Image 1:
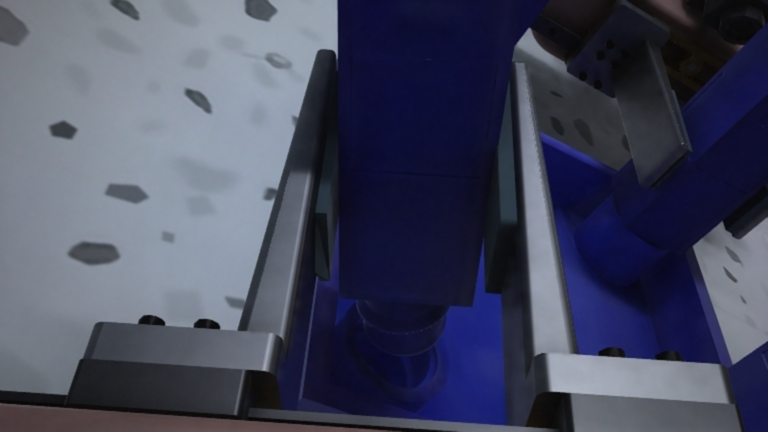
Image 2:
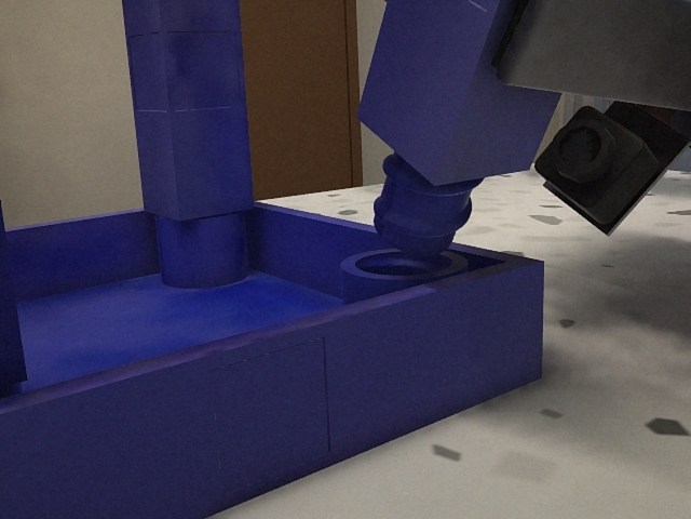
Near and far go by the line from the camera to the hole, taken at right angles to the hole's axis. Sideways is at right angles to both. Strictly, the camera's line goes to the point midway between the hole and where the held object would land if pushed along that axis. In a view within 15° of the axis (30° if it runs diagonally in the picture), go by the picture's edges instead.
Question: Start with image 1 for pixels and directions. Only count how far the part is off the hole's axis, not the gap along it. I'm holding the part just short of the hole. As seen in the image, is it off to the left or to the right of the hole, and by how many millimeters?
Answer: To the left, 2.6 mm

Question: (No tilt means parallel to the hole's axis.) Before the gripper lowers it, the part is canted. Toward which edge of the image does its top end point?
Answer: Left

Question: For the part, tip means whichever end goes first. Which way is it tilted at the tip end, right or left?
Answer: right

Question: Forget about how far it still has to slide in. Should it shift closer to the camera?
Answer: No

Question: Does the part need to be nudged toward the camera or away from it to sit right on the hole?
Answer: Away from it
